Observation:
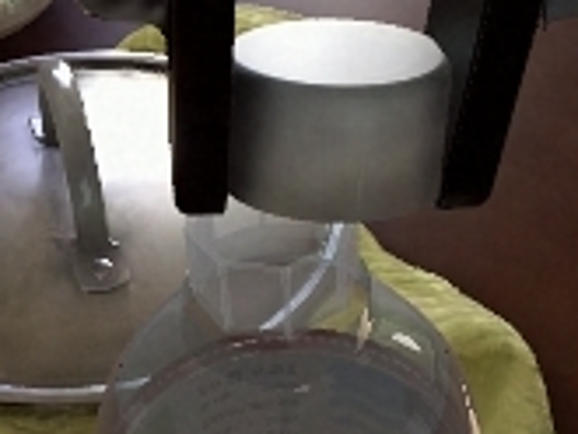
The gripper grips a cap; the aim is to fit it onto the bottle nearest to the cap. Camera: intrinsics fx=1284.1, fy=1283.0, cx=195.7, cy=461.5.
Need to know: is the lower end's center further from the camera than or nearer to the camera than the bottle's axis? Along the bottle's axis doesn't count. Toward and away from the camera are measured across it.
Nearer
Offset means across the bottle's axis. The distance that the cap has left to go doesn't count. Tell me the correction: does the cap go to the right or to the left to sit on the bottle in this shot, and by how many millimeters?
To the left, 8.2 millimeters
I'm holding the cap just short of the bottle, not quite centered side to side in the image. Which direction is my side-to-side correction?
Leftward.
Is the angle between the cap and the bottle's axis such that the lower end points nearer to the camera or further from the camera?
Nearer
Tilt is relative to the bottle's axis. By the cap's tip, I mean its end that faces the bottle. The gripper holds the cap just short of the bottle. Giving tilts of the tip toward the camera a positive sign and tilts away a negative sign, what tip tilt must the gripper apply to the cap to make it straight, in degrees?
-16°
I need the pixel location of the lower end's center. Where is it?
(330, 177)
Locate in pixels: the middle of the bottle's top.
(270, 214)
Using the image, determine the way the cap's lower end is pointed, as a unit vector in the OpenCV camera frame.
[0.00, 0.82, 0.57]
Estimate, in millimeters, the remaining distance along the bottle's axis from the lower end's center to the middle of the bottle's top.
8.2 mm
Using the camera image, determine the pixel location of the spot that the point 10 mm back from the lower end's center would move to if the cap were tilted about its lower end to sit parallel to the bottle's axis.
(329, 113)
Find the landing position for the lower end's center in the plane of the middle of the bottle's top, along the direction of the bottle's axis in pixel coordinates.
(330, 224)
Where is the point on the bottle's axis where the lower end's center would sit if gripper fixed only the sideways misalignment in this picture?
(267, 167)
